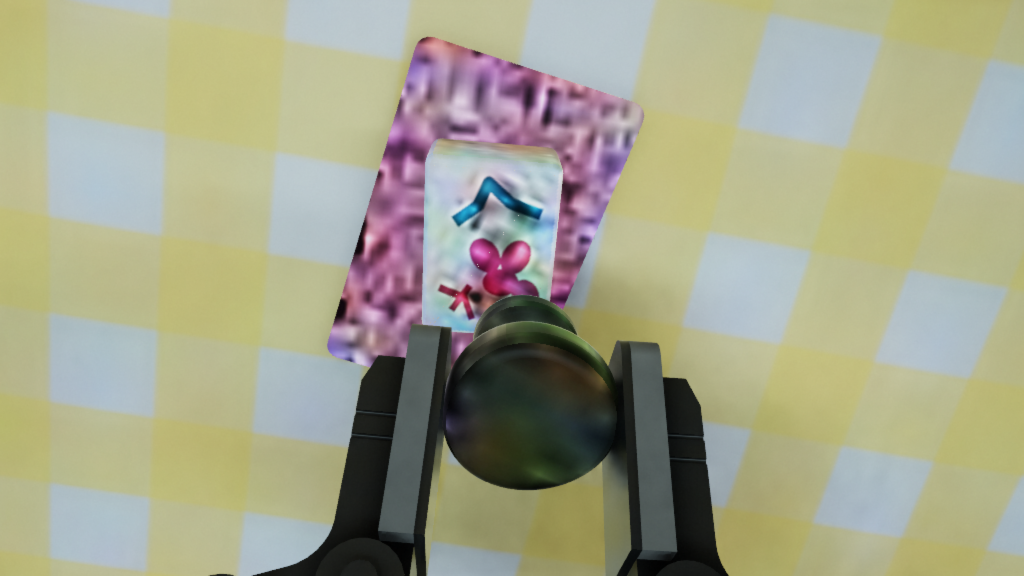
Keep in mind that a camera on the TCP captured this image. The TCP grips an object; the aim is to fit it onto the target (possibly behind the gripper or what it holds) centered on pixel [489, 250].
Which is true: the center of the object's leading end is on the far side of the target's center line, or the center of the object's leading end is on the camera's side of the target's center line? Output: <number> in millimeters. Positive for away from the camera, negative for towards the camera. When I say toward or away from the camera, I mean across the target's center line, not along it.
9

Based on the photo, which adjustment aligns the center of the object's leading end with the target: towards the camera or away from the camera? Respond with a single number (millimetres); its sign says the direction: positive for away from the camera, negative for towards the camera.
-9

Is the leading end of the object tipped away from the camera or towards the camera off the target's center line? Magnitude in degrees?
3 deg towards

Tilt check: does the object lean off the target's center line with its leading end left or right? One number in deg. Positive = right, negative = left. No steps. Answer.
1

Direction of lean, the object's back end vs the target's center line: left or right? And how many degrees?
1 deg left
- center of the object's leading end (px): (526, 341)
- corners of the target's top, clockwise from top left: (425, 154), (563, 163), (547, 339), (420, 332)
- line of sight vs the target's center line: 18 deg
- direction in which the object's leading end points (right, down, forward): [0.00, -0.40, 0.92]
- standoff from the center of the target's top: 32 mm
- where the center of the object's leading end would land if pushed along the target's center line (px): (521, 285)
